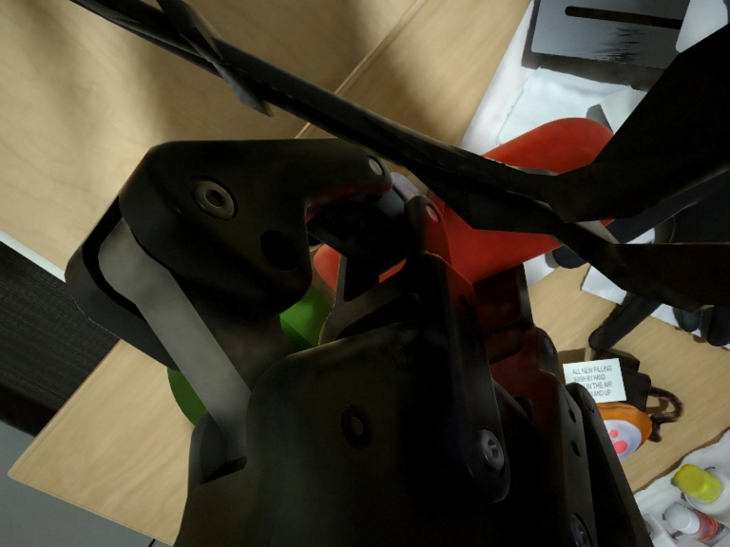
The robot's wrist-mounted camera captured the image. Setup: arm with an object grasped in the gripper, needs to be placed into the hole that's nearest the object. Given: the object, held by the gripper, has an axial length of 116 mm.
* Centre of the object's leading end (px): [348, 282]
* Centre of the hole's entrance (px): [281, 346]
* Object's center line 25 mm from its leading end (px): [385, 265]
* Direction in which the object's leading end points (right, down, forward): [-0.65, 0.30, 0.70]
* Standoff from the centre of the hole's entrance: 2.8 cm
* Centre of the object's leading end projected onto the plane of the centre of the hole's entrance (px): [311, 300]
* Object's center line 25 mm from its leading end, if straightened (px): [387, 263]
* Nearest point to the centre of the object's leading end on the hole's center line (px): [319, 331]

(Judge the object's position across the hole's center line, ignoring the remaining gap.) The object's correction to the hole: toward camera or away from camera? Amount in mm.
Toward camera, 27 mm.

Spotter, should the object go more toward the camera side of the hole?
Yes

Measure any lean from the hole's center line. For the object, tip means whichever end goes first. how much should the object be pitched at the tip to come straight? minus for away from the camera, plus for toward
+4°

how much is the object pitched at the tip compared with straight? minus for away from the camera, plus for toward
-4°
